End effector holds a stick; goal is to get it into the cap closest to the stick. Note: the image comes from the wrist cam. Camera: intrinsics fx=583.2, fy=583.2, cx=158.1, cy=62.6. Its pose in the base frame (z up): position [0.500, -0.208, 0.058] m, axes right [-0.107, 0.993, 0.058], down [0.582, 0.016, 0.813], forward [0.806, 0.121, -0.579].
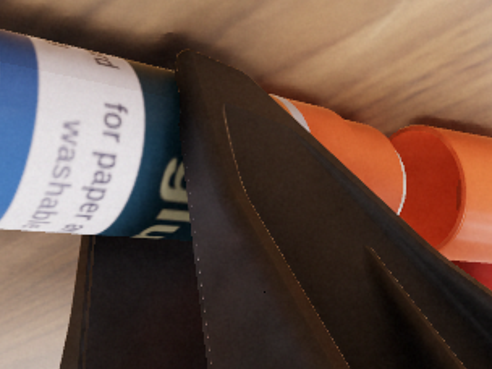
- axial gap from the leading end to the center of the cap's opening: 10.0 mm
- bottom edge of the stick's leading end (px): (358, 237)
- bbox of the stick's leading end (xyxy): [322, 132, 409, 238]
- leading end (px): (363, 183)
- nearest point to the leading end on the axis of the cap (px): (372, 184)
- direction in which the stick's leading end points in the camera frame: [0.84, 0.21, 0.50]
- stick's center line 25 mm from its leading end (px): (269, 169)
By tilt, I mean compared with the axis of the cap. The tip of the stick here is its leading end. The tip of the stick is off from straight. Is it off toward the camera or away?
away
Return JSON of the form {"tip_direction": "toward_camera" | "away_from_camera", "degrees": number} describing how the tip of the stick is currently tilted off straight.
{"tip_direction": "away_from_camera", "degrees": 11}
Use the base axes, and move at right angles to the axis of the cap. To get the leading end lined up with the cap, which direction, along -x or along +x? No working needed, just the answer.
-x
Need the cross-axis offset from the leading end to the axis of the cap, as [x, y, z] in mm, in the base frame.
[-2.4, 0.7, 1.1]
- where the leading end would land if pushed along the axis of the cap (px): (402, 188)
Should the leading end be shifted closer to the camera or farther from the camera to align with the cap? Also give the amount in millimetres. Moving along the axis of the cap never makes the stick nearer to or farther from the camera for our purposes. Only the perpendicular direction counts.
2.7 mm closer
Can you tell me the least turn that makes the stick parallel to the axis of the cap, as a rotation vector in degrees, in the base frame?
[4, -1, 10]
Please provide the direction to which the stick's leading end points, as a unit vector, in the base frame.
[0.44, 0.90, -0.08]
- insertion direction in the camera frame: [0.93, 0.17, 0.33]
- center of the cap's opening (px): (412, 189)
